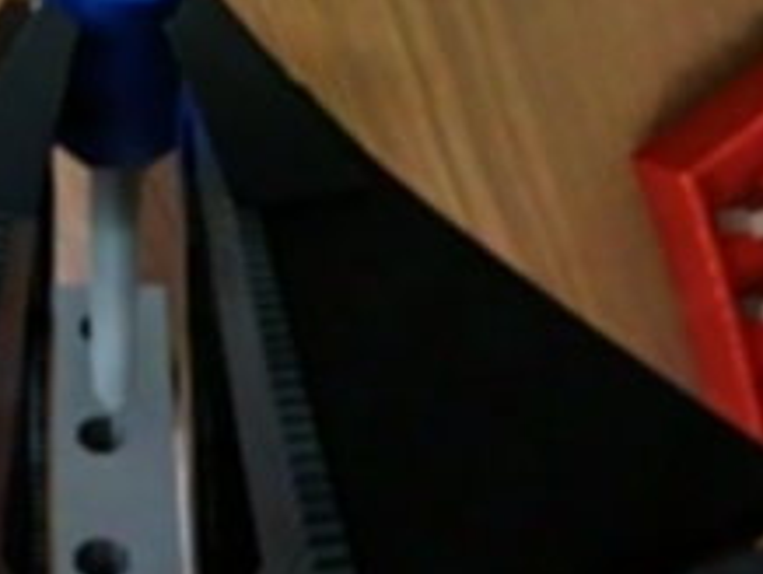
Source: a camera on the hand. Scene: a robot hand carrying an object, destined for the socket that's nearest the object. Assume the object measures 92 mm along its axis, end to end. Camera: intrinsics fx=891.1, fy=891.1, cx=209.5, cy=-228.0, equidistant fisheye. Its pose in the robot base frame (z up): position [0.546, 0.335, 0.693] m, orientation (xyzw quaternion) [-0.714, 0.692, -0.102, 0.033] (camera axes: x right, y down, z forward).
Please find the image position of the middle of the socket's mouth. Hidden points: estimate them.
[101, 434]

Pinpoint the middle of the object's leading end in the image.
[114, 404]

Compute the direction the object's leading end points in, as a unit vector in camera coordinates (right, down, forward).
[-0.07, 0.94, 0.35]

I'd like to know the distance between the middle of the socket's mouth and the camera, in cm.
17.6 cm

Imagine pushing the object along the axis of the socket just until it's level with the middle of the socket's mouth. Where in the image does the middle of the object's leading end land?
[115, 450]

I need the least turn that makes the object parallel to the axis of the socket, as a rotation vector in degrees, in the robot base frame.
[0, 6, 0]

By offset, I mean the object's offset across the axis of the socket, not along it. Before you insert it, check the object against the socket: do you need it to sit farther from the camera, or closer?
Farther

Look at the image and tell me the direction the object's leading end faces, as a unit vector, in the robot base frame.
[-0.85, 0.00, -0.52]

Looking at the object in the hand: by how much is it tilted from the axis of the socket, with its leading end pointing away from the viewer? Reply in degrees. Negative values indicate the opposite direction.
5.9

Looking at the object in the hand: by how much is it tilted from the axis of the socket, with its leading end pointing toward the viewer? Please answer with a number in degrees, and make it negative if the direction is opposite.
-5.9

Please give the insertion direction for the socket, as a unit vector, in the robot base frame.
[-0.90, 0.00, -0.43]
